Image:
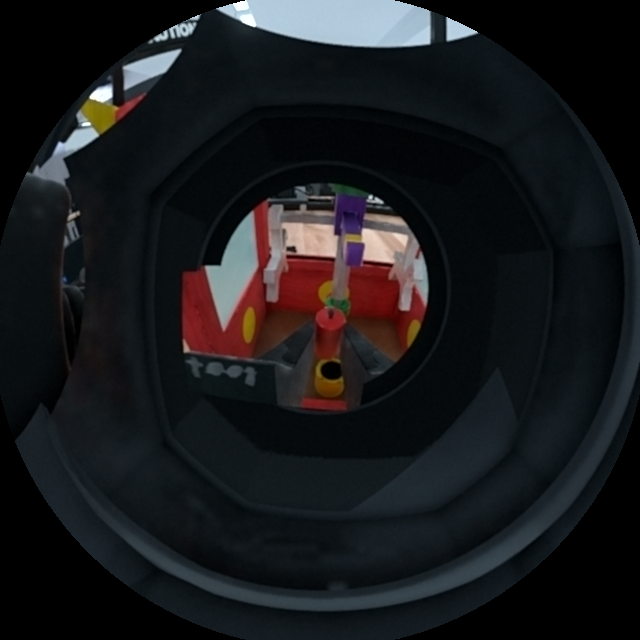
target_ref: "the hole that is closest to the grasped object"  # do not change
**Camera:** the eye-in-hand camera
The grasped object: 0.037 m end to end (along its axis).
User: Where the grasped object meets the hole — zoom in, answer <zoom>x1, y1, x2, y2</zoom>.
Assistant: <zoom>280, 270, 400, 390</zoom>
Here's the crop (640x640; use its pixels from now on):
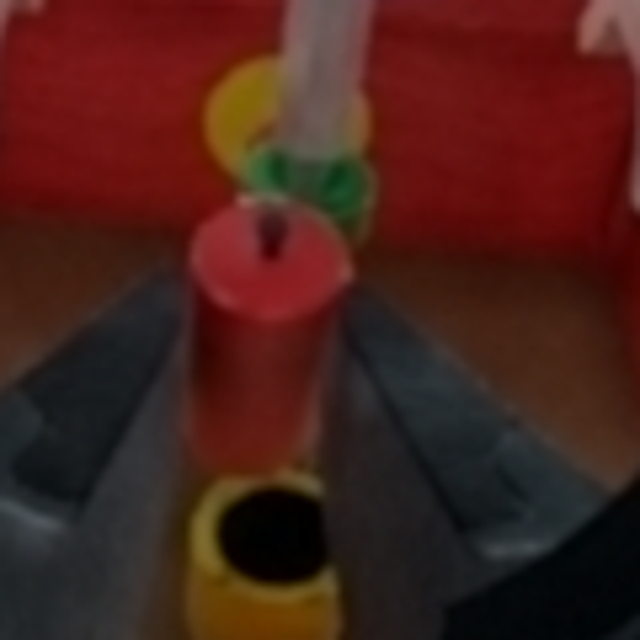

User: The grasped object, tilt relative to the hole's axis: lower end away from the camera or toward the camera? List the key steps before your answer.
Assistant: If it were straight, the grasped object would be seen about 40° from end-on
It's seen about 30° from end-on
Its top leans 40 - 30 = 10° toward the camera, so its lower end points away from the camera
Answer: away

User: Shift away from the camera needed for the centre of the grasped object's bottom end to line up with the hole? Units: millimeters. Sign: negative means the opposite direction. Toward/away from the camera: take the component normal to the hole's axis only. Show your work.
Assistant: Lower end at (246, 428), hole at (276, 533)
Gap along the axis ≈ 13.8 mm
Pushed straight in, it lands at (238, 501)
Its miss has a component of 26.6 px away from the camera
Scale that way ≈ 6.69 px/mm
Offset = 26.6 / 6.69 = 4.0 mm
Answer: -4.0
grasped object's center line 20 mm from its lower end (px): (260, 327)
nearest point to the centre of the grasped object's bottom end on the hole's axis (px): (288, 462)
